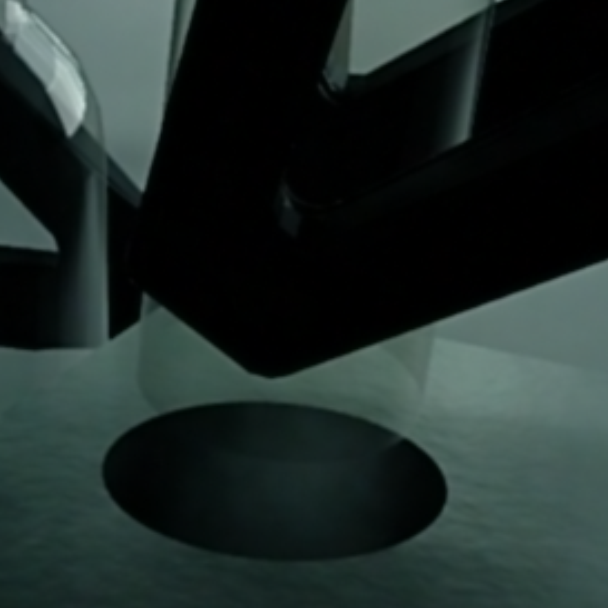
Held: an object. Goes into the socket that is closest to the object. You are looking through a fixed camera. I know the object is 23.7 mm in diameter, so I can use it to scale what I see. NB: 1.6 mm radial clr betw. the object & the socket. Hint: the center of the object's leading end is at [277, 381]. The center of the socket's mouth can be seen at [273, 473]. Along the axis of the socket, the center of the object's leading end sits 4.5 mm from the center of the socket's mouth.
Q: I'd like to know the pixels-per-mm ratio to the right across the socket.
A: 12.7
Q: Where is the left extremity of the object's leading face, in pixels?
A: [135, 362]
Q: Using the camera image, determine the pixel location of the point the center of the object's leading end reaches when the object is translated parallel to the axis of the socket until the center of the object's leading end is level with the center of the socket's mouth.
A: [275, 430]
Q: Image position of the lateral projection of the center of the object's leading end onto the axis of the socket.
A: [276, 421]
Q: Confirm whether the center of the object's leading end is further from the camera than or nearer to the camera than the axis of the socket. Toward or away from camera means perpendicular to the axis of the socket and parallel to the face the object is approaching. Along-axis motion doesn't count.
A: further
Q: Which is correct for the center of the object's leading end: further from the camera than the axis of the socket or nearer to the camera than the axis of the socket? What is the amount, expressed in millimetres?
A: further, 8 mm
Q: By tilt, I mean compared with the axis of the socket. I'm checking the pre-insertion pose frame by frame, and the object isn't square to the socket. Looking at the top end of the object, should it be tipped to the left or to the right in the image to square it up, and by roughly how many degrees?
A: To the left, about 4°
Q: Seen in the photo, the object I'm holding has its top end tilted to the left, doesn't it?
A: No
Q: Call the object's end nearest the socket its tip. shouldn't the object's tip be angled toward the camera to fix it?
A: yes
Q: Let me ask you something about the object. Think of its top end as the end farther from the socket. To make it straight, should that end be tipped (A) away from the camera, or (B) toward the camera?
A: A
